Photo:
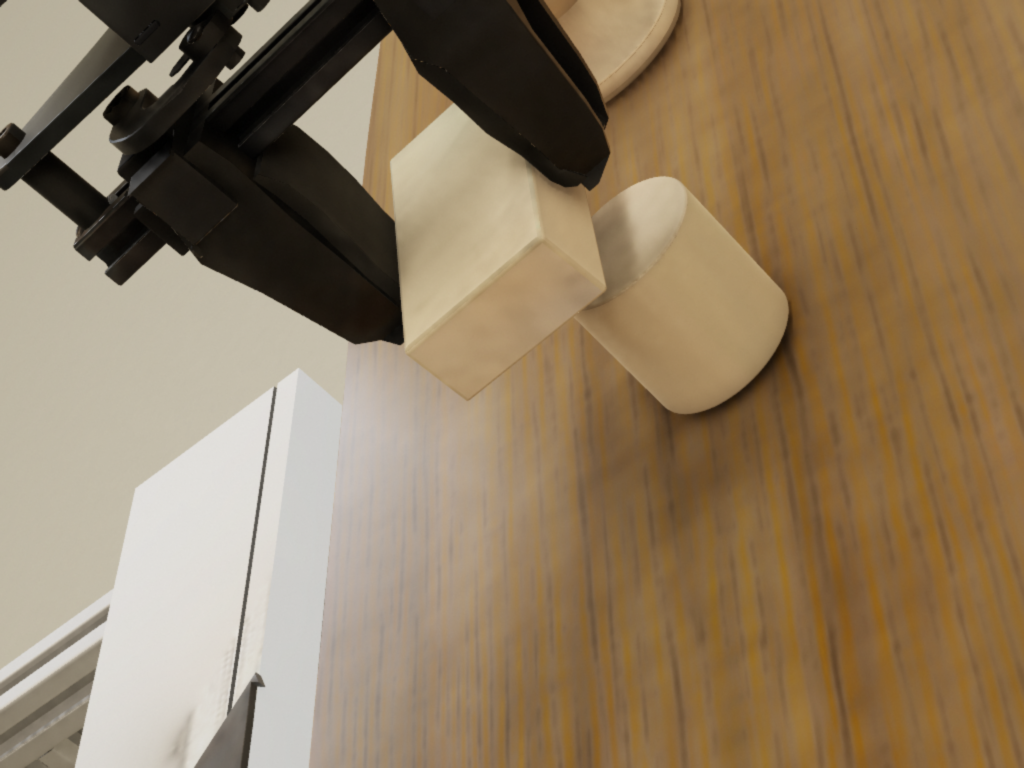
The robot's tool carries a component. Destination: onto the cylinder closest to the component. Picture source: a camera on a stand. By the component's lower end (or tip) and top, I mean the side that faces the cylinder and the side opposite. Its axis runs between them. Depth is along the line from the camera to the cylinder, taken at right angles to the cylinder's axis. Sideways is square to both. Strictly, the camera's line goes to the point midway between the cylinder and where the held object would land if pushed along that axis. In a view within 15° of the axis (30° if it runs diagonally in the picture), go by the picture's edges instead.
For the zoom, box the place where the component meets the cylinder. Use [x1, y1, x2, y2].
[320, 30, 800, 510]
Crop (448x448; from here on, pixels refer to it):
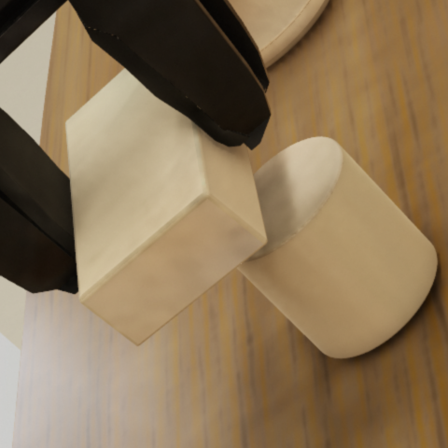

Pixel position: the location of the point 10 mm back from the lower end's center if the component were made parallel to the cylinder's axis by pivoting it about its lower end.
(149, 164)

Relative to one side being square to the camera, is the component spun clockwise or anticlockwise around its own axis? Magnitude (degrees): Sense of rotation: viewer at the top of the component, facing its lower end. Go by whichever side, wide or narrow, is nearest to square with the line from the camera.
20° clockwise

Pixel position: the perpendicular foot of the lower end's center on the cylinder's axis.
(229, 147)

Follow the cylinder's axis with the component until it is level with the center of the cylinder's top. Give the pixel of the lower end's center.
(237, 250)

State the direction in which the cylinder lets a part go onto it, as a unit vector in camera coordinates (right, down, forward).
[0.65, 0.60, 0.46]

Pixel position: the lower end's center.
(186, 200)

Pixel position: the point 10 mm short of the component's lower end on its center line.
(147, 167)

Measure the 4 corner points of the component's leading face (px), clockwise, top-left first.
(116, 165), (230, 64), (269, 242), (137, 351)

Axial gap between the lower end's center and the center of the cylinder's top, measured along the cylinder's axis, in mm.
14.2 mm

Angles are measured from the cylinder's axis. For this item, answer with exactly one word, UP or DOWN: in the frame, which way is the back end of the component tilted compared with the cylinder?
DOWN

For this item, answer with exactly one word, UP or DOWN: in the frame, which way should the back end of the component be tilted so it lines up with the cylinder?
UP

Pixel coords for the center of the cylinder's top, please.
(278, 197)
